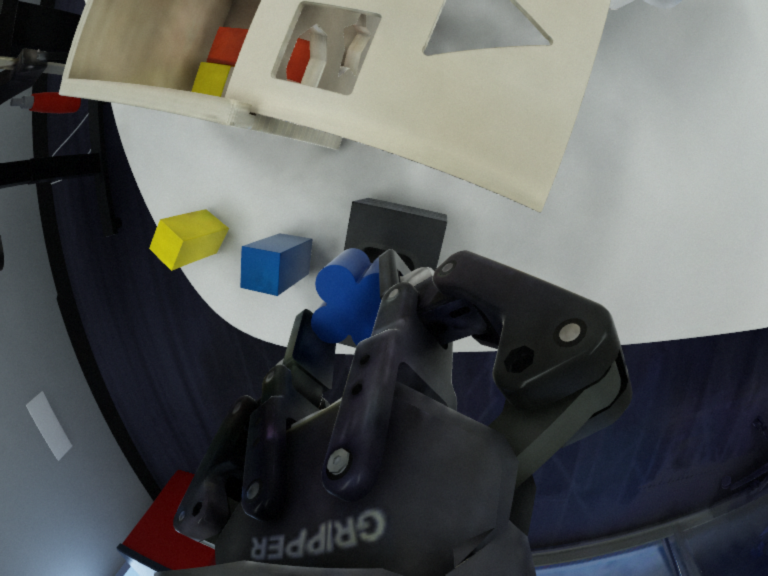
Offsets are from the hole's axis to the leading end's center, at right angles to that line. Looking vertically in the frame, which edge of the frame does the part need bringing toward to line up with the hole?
The bottom edge
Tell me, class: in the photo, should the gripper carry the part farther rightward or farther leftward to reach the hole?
It should carry it farther rightward.
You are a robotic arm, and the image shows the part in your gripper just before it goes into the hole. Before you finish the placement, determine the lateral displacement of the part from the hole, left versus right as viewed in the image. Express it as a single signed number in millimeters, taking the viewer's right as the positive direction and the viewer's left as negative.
-1.1 mm
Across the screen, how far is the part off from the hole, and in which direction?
1.1 mm to the left
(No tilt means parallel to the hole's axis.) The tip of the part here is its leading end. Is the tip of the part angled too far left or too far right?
Too far left
